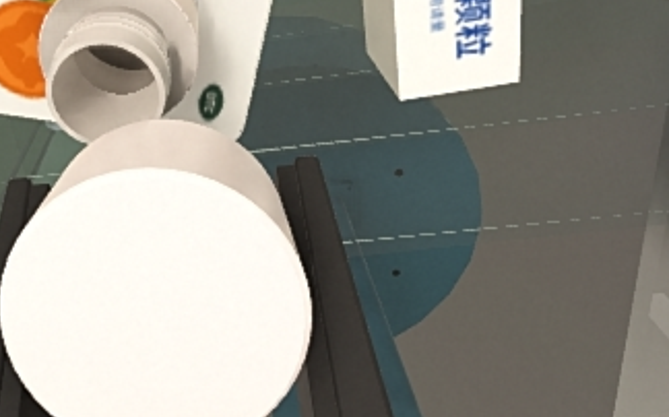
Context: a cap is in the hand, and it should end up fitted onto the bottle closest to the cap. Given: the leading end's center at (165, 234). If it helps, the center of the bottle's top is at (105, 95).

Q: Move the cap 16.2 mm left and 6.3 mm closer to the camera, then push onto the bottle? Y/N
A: No. Swing the cap's rear end 3.4 deg right and 13.0 deg farther from the camera, pivoting on its leading end. Then make that move, and guide it straight on.
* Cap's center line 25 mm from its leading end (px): (153, 315)
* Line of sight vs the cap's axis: 24.4 deg
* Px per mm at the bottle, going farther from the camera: 4.2
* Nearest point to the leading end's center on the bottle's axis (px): (75, 186)
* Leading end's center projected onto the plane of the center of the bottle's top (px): (173, 134)
